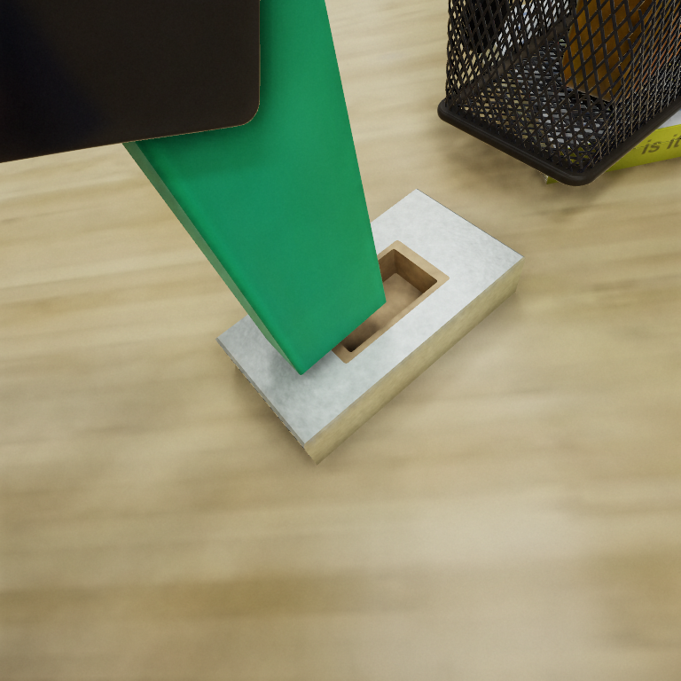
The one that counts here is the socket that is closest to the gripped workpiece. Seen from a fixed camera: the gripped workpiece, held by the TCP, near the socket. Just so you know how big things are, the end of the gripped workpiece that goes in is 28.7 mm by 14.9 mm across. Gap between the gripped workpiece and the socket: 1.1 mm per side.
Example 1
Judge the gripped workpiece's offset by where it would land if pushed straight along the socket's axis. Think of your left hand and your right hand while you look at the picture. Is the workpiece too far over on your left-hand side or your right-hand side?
It's too far over on the left-hand side.
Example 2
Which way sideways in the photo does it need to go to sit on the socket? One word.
right
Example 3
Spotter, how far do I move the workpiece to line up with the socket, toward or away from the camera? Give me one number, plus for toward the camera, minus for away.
-6.2 mm
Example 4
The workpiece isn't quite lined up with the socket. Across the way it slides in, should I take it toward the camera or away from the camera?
away
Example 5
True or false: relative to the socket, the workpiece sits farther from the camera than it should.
False
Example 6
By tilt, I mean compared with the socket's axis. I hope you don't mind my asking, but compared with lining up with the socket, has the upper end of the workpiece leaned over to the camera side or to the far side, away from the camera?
Camera side
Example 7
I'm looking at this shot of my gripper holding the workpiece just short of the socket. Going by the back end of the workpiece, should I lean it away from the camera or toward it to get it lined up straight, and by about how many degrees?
Away from the camera, 2°
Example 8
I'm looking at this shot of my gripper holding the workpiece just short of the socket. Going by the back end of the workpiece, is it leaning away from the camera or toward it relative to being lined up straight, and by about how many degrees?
Toward the camera, 2°
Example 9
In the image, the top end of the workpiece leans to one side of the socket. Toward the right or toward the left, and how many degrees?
Toward the left, 3°
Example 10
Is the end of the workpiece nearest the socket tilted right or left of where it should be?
right
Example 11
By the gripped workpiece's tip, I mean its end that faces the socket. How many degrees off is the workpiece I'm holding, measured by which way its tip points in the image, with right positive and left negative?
3°
